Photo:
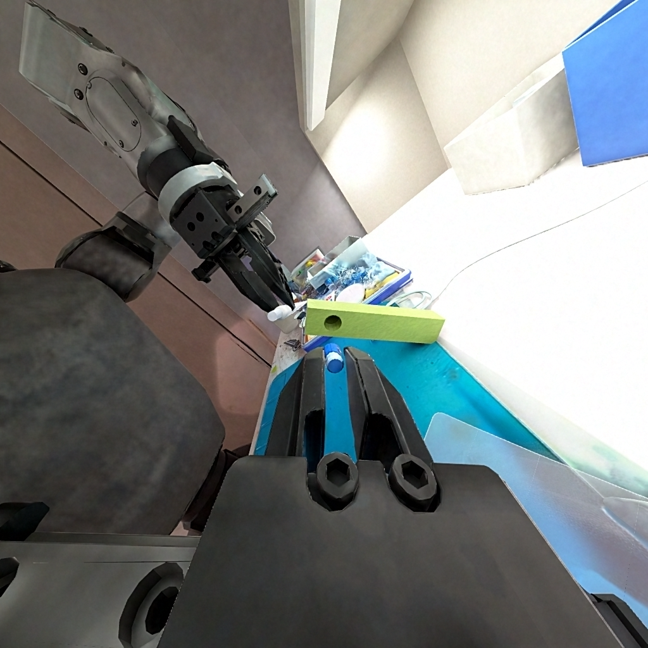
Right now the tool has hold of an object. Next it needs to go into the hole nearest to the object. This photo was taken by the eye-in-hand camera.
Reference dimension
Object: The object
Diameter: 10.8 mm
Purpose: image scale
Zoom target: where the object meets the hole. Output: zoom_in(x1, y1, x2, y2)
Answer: zoom_in(270, 280, 380, 390)
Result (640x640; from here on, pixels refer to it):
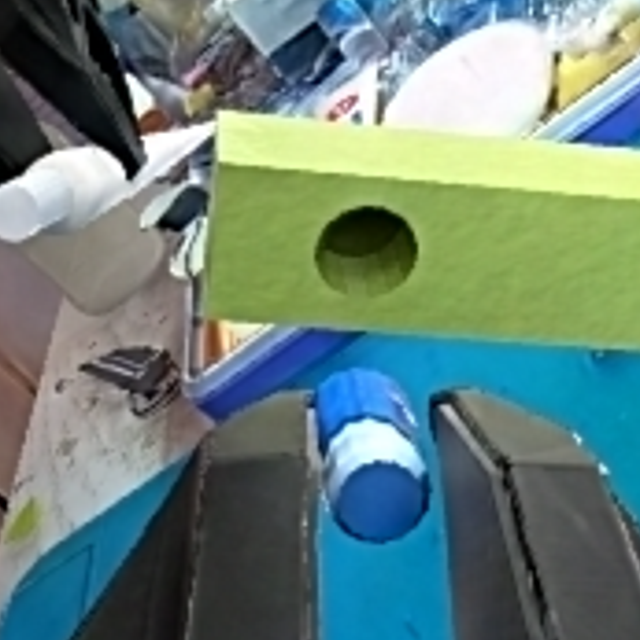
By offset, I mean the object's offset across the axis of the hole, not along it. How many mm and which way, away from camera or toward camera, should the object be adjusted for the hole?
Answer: 4 mm toward the camera.
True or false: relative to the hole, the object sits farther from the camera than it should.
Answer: True
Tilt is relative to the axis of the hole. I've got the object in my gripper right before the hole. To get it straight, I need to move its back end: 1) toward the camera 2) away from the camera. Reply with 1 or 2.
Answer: 2
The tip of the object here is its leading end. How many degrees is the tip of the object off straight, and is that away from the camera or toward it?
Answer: 13°, away from the camera
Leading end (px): (357, 417)
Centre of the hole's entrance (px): (366, 253)
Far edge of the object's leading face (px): (369, 466)
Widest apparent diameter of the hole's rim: 105 px
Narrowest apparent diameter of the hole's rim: 91 px
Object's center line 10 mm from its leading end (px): (368, 457)
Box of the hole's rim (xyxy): [314, 205, 418, 298]
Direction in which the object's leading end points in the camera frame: [-0.07, -0.23, 0.97]
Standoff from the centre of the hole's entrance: 28 mm
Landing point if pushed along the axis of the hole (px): (332, 289)
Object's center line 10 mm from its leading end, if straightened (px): (368, 478)
